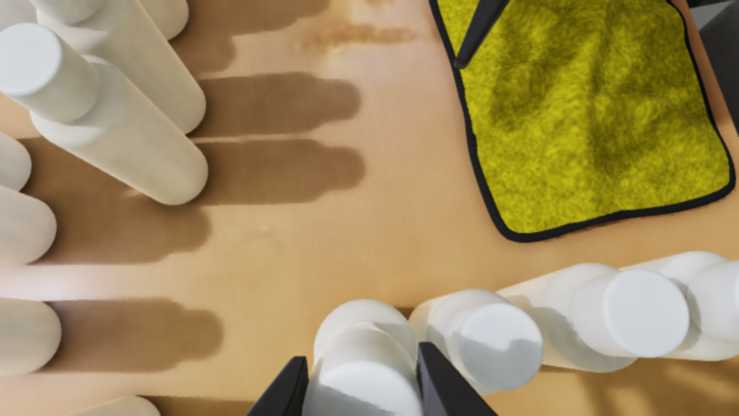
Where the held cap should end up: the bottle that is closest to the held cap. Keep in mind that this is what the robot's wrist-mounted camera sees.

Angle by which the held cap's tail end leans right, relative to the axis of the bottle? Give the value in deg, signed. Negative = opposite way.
0
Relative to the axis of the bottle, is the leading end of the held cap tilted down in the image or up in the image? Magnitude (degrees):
15° up
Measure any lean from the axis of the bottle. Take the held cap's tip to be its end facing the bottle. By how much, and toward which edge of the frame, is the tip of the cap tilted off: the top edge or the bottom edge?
15° toward the top edge
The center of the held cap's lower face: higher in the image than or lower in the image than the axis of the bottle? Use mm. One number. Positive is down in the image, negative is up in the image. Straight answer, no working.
3.0
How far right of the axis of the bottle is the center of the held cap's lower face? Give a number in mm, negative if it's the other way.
-0.3
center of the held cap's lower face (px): x=363, y=380
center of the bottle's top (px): x=365, y=358
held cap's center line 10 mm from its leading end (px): x=363, y=397
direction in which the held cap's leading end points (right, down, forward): [-0.01, -0.04, 1.00]
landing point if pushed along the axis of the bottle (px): x=364, y=369
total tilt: 15°
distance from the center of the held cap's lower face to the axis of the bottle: 3.0 mm
